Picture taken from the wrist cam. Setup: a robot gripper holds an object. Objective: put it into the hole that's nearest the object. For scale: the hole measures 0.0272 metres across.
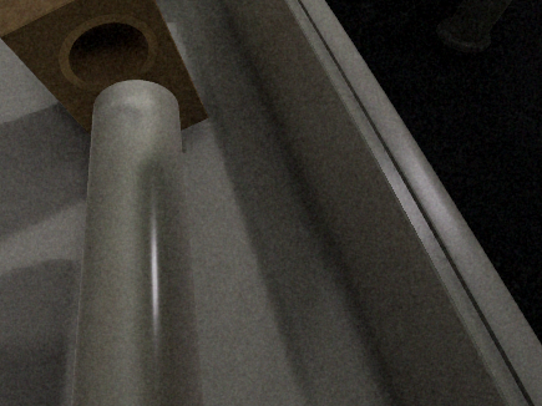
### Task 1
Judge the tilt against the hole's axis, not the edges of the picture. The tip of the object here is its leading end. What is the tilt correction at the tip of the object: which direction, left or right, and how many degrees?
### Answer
Left, 13.5°

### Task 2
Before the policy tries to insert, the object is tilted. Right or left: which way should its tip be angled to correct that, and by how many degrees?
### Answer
Left, 13.5 degrees

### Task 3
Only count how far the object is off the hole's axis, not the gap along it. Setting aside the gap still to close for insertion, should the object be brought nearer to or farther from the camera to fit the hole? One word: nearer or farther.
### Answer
nearer

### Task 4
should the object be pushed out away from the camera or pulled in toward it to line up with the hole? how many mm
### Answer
pulled in toward the camera, 2.7 mm

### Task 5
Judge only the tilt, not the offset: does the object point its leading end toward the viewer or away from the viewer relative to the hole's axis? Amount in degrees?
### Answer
away, 4.1 degrees

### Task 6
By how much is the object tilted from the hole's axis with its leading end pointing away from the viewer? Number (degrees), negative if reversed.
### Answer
4.1

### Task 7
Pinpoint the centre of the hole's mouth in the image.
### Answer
(109, 56)

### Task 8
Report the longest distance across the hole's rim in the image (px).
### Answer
81 px

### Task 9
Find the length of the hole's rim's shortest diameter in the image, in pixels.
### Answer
61 px

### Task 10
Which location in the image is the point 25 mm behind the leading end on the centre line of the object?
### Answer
(136, 176)

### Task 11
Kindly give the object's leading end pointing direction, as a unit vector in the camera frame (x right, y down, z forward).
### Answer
[-0.05, -0.78, 0.62]

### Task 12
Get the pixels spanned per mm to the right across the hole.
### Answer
3.0

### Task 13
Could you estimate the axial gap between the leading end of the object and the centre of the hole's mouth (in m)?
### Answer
0.0236 m

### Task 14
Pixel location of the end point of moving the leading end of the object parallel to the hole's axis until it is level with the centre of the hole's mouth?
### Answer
(119, 59)

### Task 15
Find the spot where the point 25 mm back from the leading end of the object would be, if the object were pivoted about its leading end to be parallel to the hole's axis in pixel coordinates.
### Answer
(158, 175)
